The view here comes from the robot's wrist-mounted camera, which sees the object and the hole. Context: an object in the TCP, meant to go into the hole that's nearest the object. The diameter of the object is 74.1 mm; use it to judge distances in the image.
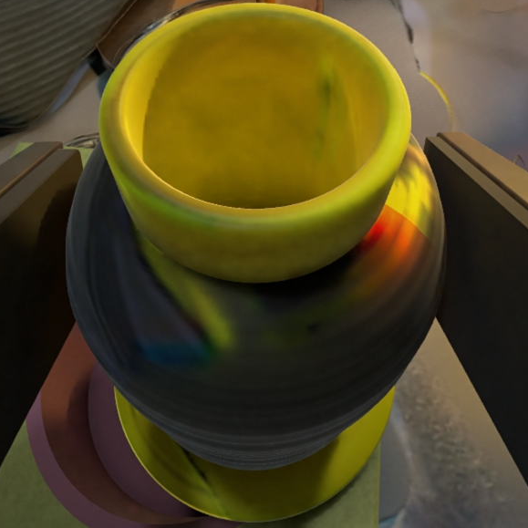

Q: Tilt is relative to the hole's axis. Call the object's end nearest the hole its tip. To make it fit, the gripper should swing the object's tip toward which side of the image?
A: Right
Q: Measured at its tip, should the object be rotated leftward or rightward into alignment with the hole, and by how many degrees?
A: Rightward, 4°
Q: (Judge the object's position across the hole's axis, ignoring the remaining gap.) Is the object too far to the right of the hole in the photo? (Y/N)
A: Y
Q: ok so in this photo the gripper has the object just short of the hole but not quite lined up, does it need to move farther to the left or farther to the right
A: farther to the left
